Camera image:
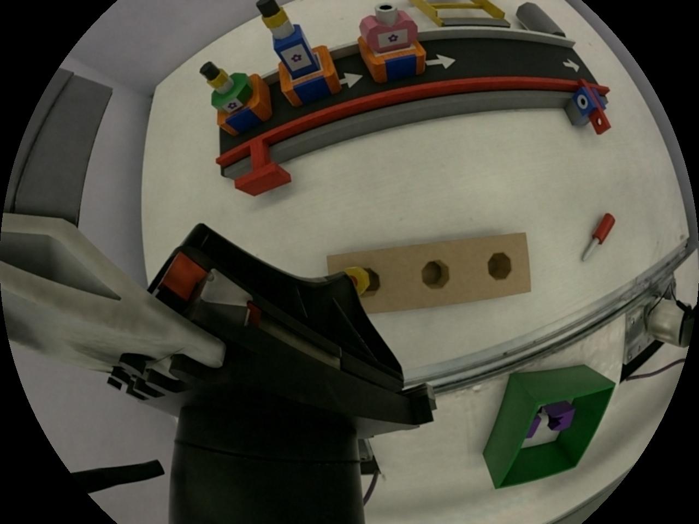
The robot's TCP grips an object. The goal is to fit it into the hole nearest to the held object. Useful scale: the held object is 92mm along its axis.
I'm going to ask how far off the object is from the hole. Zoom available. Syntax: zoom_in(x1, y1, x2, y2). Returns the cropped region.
zoom_in(310, 230, 410, 330)
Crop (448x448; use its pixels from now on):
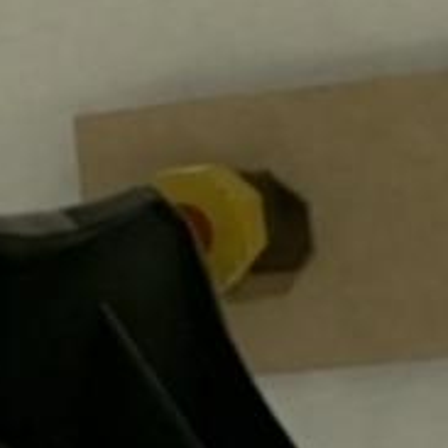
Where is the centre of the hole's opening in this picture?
[248, 236]
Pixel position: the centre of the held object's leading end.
[236, 212]
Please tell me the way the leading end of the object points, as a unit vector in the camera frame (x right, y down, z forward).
[0.35, -0.07, 0.93]
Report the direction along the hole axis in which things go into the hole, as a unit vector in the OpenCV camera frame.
[0.20, 0.00, 0.98]
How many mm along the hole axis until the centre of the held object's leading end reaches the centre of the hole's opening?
Can't tell exactly from nearly end-on: probably 0 to 15 mm. A look from the side would settle it.
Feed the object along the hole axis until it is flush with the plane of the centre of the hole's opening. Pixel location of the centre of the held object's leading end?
[239, 210]
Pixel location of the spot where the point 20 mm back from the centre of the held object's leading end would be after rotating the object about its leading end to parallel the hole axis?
[220, 219]
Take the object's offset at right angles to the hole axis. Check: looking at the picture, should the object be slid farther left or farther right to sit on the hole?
Farther right
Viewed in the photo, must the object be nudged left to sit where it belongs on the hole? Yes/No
No
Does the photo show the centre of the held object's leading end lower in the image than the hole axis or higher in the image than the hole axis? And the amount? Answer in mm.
higher, 5.1 mm
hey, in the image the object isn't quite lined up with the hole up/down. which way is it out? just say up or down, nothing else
up
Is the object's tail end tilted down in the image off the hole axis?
yes
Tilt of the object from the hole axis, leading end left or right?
right
